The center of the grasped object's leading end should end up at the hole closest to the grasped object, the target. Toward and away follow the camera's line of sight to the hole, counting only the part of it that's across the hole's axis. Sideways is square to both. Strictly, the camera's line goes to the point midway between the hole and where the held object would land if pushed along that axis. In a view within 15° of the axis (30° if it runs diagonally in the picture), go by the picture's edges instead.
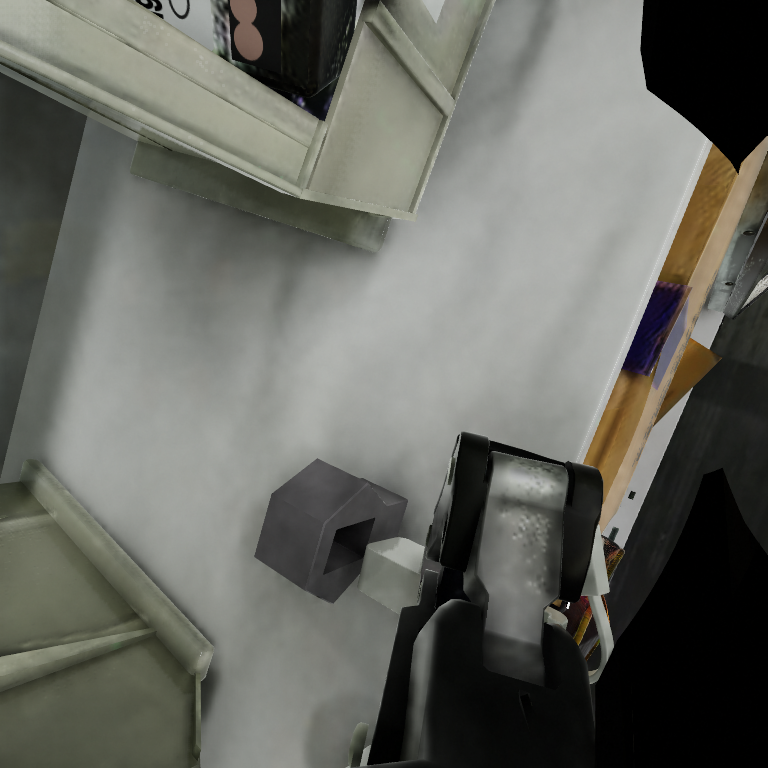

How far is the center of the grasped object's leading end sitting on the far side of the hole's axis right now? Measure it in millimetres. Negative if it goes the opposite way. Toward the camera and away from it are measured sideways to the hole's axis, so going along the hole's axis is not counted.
13.3
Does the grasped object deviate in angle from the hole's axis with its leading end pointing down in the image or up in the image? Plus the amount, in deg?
1 deg down
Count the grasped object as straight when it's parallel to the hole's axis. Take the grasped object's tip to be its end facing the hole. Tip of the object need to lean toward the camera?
Yes
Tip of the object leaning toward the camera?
No
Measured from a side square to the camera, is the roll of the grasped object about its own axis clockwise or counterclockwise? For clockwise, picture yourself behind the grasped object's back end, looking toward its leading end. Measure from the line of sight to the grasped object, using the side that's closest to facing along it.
Counterclockwise
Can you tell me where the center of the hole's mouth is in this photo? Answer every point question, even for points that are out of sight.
(350, 544)
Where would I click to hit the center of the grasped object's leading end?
(377, 559)
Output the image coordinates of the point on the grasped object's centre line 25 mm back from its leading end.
(431, 588)
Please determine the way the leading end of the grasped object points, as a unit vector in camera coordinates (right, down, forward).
[-0.76, -0.19, 0.62]
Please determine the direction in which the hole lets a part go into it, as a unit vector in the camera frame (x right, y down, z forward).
[-0.82, -0.28, 0.50]
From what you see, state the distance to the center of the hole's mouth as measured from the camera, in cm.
19.2 cm
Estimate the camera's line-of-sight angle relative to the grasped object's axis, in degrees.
58
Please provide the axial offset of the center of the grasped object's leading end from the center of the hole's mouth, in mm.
6.7
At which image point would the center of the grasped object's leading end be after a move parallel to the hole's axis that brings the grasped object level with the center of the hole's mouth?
(363, 551)
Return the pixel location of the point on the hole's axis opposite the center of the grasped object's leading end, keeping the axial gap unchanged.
(365, 552)
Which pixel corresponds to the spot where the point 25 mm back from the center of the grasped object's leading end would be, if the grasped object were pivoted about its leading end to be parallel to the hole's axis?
(434, 591)
